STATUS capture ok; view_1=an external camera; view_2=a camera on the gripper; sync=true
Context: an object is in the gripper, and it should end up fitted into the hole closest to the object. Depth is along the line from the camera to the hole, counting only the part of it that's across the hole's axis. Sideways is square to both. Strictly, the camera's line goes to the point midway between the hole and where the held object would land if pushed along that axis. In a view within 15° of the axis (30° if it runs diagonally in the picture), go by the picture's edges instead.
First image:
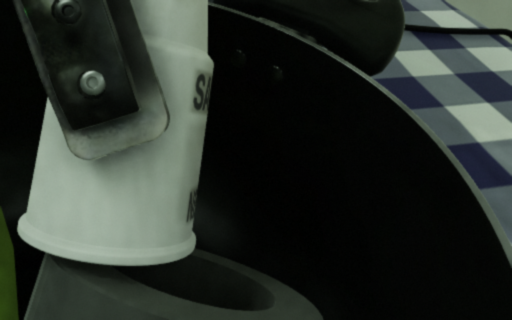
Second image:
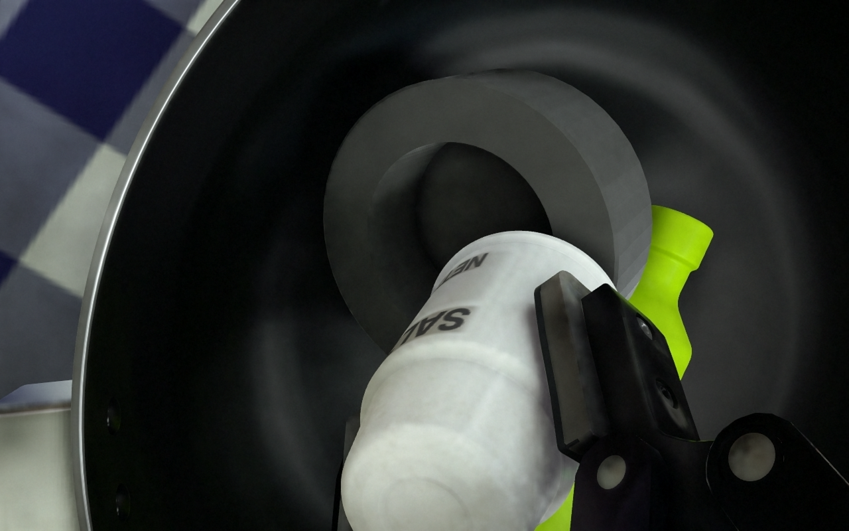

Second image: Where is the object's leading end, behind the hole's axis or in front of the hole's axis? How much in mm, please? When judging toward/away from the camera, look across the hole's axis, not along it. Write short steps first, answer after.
The second image: leading end at (525, 325), hole at (455, 247)
The first image: leading end at (110, 235), hole at (191, 274)
Let g be the gap along the axis, d the offset away from the second image's camera, and s the offset downward in the second image
s ≈ 24.5 mm
In the second image it looks -4.6 mm out along the axis: 0.53 g + 0.84 d - 0.11 s = -4.6
In the first image it looks 3.6 mm out along the axis: 0.97 g + 0.24 d - 0.02 s = 3.6
Solving: g = 5.7 mm, d = -5.8 mm
Answer: 5.8 mm in front
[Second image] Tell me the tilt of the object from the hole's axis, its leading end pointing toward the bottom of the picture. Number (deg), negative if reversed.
-8
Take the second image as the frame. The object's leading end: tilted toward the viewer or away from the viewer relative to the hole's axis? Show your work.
Leading end at (525, 325)
50 mm back along its center line: (463, 444)
If it were straight, that would be at (417, 426)
The difference has a component of 24.1 px toward the viewer
At about 4.44 px/mm, that's 24.1 / 4.44 = 5.4 mm
Its back end leans asin(5.4 / 50) = 6° that way, so its leading end points away from the viewer
Answer: away
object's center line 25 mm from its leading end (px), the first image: (125, 143)
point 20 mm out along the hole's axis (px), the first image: (212, 207)
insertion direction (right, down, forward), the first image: [-0.30, 0.95, -0.02]
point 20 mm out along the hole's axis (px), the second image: (413, 271)
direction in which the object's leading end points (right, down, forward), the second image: [0.33, -0.34, 0.88]
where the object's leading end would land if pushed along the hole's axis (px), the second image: (534, 316)
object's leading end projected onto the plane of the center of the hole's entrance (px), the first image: (104, 255)
